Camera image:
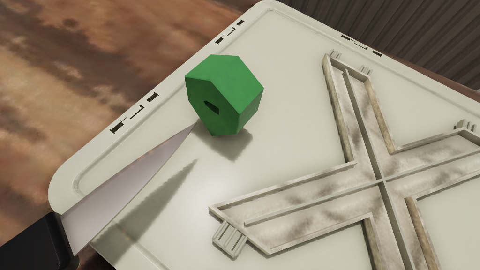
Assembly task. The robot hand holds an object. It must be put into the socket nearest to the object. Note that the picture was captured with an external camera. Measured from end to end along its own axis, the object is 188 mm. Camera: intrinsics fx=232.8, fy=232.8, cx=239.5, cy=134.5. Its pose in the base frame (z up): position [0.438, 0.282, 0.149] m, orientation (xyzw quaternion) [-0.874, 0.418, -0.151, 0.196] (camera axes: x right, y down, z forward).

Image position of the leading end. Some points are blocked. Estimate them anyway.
x=196, y=122

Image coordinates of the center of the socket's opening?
x=211, y=106

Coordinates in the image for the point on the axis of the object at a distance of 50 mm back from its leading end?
x=110, y=195

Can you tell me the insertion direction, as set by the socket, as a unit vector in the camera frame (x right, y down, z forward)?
[0.59, -0.68, 0.43]

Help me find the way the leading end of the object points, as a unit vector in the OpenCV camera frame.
[0.61, -0.63, 0.49]

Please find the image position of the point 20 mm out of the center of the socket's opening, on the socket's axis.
x=184, y=132

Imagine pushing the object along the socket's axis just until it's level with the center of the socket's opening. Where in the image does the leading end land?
x=211, y=107

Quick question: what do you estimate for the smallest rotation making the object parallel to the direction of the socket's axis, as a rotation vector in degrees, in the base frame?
[0, -4, 2]

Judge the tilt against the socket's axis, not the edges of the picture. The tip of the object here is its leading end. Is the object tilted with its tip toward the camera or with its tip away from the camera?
It's tilted 3° with its tip away from the camera.

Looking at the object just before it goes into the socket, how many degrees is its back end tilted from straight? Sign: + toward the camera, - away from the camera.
+3°

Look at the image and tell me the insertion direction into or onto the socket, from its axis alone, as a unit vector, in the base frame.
[1.00, 0.01, 0.00]
